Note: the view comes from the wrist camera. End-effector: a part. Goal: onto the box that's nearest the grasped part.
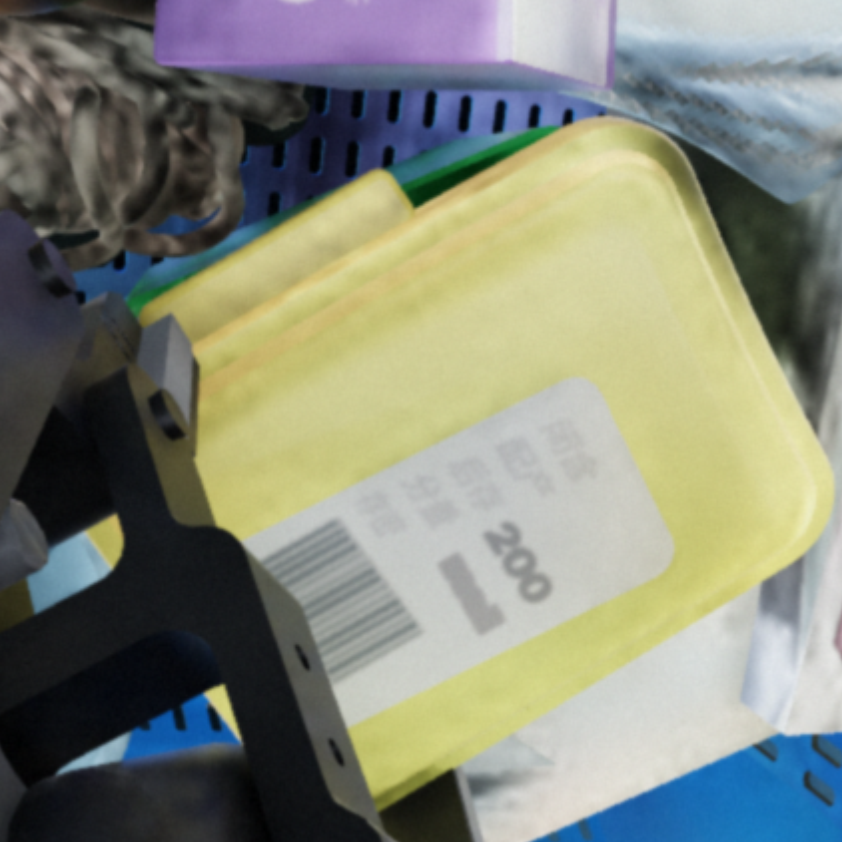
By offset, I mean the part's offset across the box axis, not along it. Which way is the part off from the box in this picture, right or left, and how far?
Left, 0.9 mm

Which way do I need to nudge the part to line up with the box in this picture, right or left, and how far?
Right, 0.9 mm

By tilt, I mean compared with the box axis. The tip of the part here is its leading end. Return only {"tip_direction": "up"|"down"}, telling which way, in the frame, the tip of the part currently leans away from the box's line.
{"tip_direction": "up"}

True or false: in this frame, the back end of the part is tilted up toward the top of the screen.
False

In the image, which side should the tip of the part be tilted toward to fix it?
Right

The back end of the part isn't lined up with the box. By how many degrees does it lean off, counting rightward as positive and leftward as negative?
+2°

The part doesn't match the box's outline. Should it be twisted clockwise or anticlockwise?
clockwise

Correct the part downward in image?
Yes

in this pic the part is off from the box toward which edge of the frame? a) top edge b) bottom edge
a

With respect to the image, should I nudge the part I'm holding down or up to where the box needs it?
down
